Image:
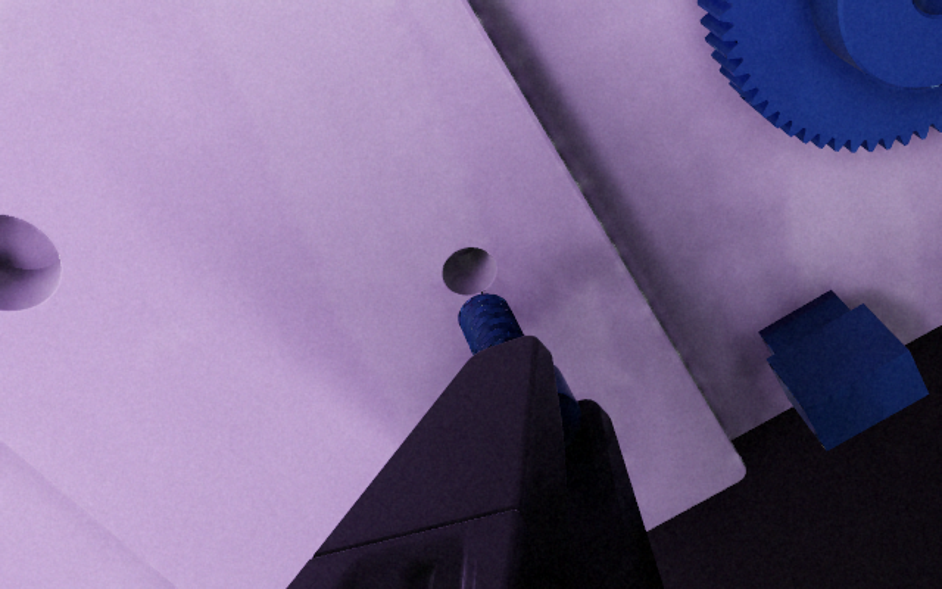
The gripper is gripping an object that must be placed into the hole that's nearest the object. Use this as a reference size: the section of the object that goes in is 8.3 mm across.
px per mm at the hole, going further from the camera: 5.1
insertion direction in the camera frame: [-0.16, -0.50, 0.85]
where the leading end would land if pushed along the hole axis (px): [469, 272]
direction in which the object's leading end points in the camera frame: [-0.25, -0.52, 0.82]
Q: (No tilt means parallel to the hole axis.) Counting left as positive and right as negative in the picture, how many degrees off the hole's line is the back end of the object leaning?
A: -5°
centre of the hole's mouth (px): [469, 272]
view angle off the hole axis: 31 deg
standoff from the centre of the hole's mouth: 13 mm
